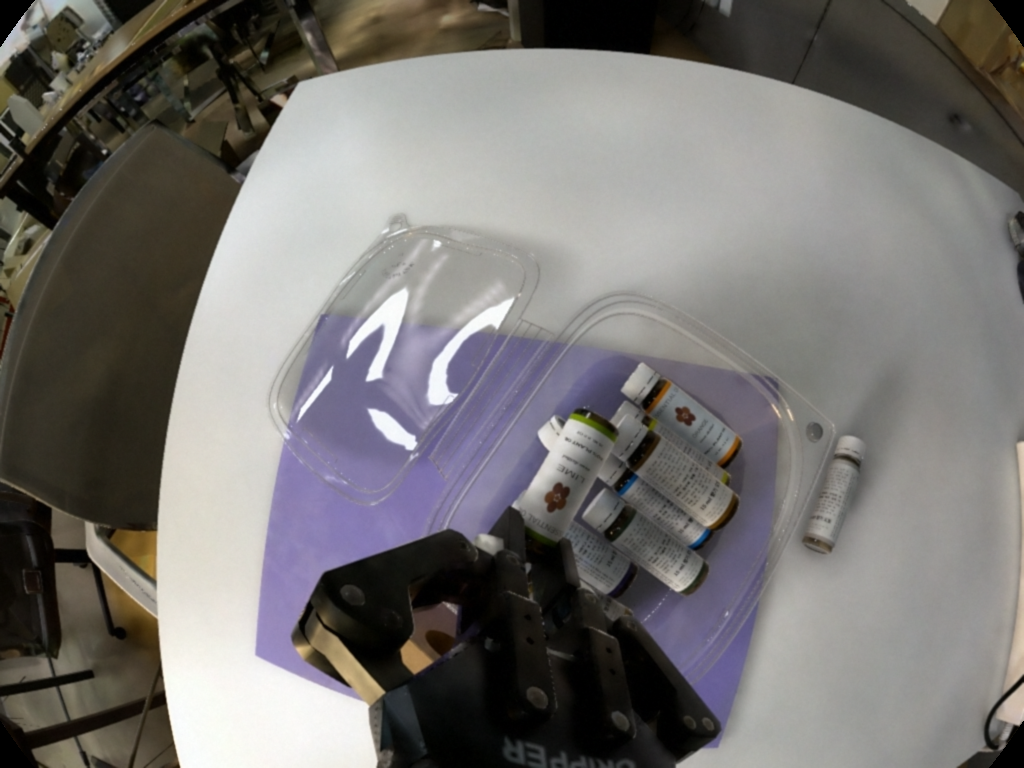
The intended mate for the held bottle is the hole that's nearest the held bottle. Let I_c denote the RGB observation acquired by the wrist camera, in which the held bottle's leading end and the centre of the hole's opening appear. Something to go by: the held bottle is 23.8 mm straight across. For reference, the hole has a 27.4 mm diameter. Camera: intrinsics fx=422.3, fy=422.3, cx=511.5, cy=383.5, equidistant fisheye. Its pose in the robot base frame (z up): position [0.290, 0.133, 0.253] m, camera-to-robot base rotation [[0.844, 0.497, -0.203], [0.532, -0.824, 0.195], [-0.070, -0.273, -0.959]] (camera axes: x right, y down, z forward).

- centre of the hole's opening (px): [451, 648]
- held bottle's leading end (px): [519, 555]
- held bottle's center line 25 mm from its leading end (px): [548, 507]
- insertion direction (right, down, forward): [-0.53, 0.82, -0.20]
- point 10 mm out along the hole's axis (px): [463, 632]
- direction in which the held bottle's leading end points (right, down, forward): [-0.51, 0.84, -0.18]

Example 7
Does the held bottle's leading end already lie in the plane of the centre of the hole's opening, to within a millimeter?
no
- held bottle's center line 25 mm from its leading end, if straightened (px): [549, 507]
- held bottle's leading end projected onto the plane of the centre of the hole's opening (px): [455, 648]
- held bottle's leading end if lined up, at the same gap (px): [516, 554]

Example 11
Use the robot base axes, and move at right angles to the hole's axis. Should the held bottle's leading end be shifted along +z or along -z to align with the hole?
+z

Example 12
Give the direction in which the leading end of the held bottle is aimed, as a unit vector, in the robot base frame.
[0.03, -1.00, -0.02]

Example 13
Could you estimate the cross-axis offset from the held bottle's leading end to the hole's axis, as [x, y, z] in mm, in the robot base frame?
[-1.6, 0.0, 2.5]

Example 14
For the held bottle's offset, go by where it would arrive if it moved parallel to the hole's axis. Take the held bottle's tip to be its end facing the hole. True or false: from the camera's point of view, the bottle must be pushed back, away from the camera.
False

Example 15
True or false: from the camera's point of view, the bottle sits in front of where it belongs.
False

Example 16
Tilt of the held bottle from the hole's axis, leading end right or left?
right

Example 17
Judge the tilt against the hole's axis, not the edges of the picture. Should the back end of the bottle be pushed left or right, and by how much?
Right, 2°

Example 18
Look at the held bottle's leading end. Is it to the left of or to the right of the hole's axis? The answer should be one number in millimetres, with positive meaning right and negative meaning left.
1.5
